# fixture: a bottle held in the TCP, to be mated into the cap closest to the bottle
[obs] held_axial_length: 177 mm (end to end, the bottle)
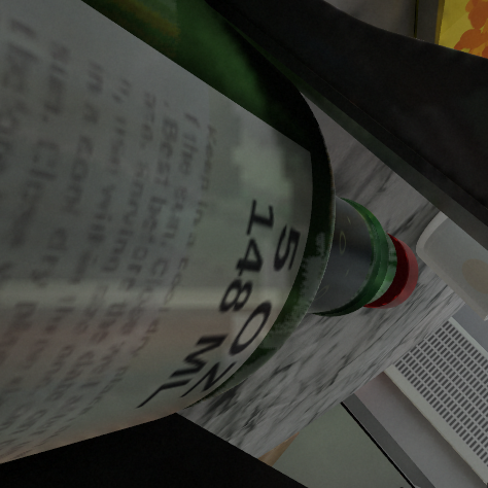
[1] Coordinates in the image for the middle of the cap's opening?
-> (371, 268)
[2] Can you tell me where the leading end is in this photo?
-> (354, 261)
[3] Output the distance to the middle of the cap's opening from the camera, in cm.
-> 17.7 cm
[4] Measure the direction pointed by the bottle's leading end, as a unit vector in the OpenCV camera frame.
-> [0.32, 0.17, 0.93]
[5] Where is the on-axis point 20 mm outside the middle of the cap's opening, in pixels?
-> (349, 261)
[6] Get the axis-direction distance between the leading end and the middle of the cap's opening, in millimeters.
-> 27.1
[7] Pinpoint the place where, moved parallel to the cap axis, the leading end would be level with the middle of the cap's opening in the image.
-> (383, 270)
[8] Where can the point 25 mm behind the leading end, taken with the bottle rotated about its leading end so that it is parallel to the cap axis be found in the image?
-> (318, 250)
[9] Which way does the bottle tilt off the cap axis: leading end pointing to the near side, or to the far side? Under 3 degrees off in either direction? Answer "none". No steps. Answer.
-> none
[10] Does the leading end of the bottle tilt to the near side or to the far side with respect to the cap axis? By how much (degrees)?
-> 1 degree to the far side
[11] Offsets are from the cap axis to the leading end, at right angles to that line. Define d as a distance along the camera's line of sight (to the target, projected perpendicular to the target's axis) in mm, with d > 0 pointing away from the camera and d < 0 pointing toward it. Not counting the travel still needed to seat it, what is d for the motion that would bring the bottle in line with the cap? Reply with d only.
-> 3.8
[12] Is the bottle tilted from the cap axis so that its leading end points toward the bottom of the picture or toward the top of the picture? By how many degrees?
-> 1 degree up
